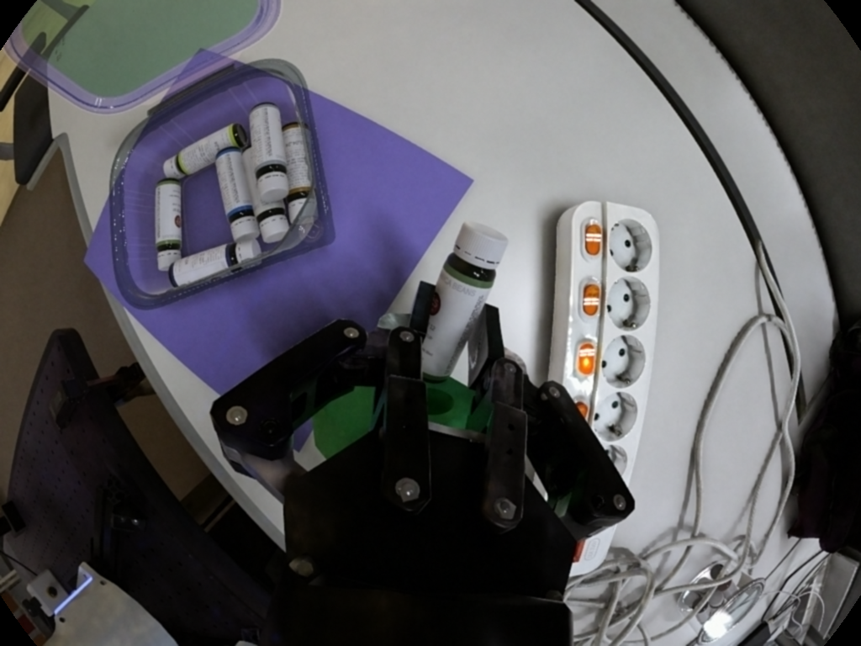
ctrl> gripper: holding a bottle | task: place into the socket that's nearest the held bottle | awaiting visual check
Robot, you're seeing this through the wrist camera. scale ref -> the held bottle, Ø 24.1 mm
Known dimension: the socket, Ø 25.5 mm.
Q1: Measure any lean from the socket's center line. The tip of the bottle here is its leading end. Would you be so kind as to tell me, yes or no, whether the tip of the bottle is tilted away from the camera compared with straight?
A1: Yes

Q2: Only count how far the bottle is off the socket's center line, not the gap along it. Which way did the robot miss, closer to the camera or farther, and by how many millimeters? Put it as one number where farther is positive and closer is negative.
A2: +11 mm

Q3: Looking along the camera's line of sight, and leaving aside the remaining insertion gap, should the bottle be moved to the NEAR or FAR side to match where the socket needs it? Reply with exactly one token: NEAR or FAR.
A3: NEAR
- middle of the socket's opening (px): (429, 400)
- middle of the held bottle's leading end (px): (427, 370)
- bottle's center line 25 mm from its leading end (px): (444, 332)
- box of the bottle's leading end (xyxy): [407, 356, 448, 385]
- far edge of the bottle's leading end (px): (429, 358)
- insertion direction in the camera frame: [-0.08, 0.94, 0.35]
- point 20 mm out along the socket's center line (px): (432, 366)
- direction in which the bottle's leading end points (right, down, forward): [-0.32, 0.82, 0.48]

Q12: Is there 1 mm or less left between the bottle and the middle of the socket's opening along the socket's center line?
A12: no
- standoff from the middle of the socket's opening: 12 mm
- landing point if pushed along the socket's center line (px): (426, 389)
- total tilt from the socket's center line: 17°
